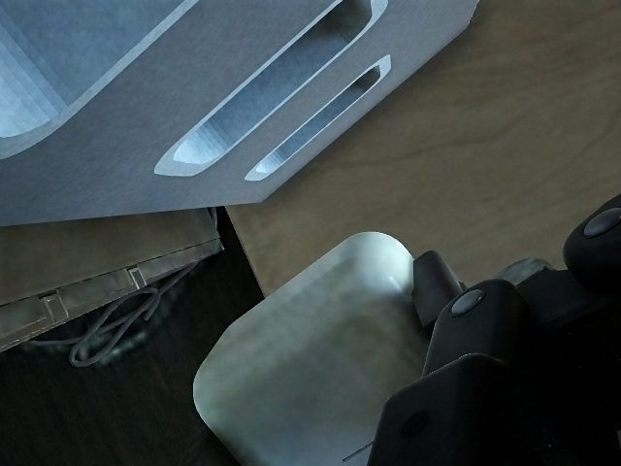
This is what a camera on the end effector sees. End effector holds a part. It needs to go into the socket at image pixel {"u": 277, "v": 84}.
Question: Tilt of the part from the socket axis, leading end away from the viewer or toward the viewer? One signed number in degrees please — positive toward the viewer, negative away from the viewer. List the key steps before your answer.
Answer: If it were straight, the part would be seen about 91° from end-on
It's seen about 98° from end-on
Its rear end leans 98 - 91 = 7° away from the viewer, so its leading end points toward the viewer
Answer: 7
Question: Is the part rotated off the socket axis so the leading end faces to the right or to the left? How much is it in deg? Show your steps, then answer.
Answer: Leading end at (278, 296)
30 mm back along its center line: (377, 417)
If it were straight, that would be at (381, 422)
The difference has a component of 2.2 px to the left
At about 5.33 px/mm, that's 2.2 / 5.33 = 0.4 mm
Its rear end leans asin(0.4 / 30) = 1° that way, so its leading end points to the right
Answer: right, 1 deg
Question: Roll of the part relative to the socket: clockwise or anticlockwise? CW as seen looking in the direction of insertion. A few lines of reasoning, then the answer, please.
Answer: Across its leading end, its midline runs from (203, 351) to (360, 237)
Matched to the socket, that would run from (200, 357) to (361, 234)
So it's rolled about 8° anticlockwise
Answer: anticlockwise
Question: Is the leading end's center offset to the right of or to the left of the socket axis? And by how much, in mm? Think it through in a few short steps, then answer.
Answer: Leading end at (278, 296), socket at (277, 84)
Gap along the axis ≈ 31.9 mm
Pushed straight in, it lands at (171, 164)
Its miss has a component of 132.4 px to the left
Scale that way ≈ 5.24 px/mm
Offset = 132.4 / 5.24 = 25.3 mm
Answer: left, 25.3 mm
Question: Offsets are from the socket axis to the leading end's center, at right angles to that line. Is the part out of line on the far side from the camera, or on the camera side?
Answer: On the camera side, 4.5 mm.
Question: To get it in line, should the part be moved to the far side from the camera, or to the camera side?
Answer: To the far side from the camera, 4.5 mm.
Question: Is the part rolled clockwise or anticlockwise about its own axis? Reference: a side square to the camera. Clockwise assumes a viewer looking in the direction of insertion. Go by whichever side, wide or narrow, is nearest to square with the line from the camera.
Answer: anticlockwise
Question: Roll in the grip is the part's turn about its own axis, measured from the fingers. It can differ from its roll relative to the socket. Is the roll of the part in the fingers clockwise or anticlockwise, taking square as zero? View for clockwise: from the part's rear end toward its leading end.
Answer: anticlockwise
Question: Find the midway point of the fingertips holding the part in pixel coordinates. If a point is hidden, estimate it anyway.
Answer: (347, 370)
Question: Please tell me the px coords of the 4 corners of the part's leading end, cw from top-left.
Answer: (220, 328), (365, 221), (355, 255), (183, 380)
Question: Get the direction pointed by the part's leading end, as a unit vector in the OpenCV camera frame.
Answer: [-0.62, -0.78, -0.10]
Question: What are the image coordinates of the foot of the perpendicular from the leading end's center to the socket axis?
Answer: (381, 211)
